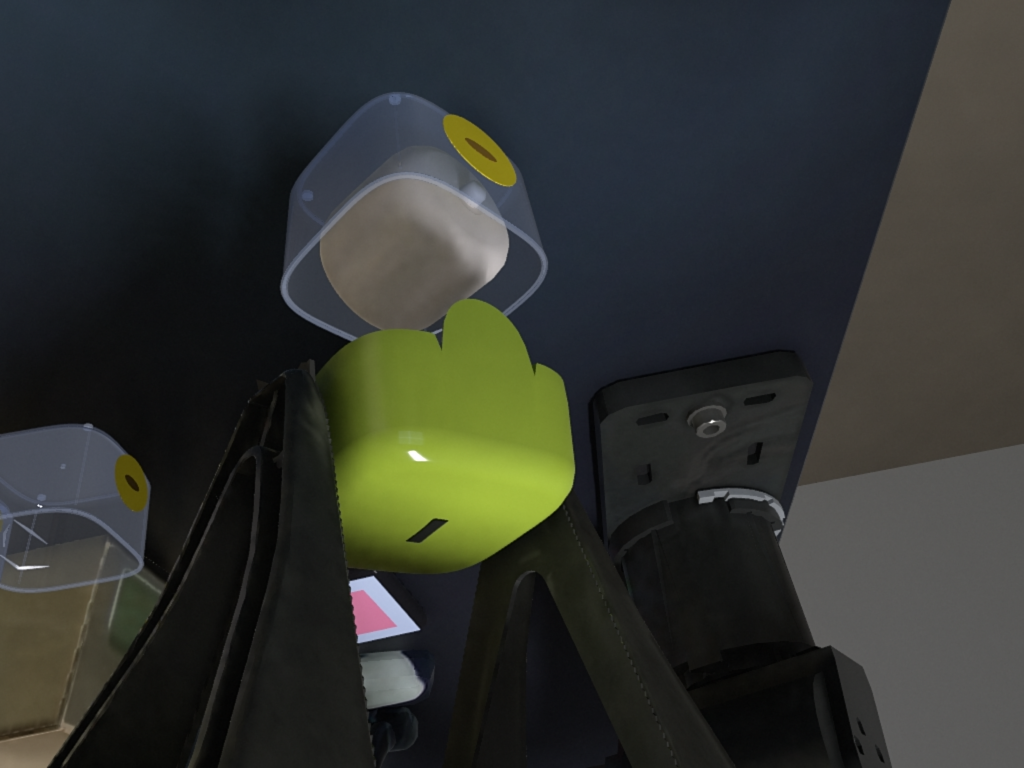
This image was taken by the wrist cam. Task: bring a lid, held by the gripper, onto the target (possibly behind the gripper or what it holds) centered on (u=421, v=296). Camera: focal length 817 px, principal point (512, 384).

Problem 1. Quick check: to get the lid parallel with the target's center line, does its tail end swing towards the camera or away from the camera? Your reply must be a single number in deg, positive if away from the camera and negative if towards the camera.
-4
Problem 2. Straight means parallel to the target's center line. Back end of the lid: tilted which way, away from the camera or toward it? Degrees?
Away from the camera, 4°
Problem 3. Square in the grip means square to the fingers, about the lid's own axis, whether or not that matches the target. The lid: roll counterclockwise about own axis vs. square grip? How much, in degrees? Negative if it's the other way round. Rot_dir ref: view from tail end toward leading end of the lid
10
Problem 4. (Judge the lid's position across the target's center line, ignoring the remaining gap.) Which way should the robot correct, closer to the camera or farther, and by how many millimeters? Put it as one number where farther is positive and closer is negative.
+6.6 mm
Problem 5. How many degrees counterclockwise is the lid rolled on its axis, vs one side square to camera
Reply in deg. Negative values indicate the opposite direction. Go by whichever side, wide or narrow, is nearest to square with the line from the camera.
-32
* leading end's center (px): (413, 373)
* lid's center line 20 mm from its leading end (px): (421, 471)
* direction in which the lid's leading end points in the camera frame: [-0.14, -0.83, 0.54]
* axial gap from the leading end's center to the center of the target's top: 25.2 mm
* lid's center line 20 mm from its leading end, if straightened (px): (421, 467)
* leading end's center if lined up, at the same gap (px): (430, 393)
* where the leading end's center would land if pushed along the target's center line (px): (404, 274)
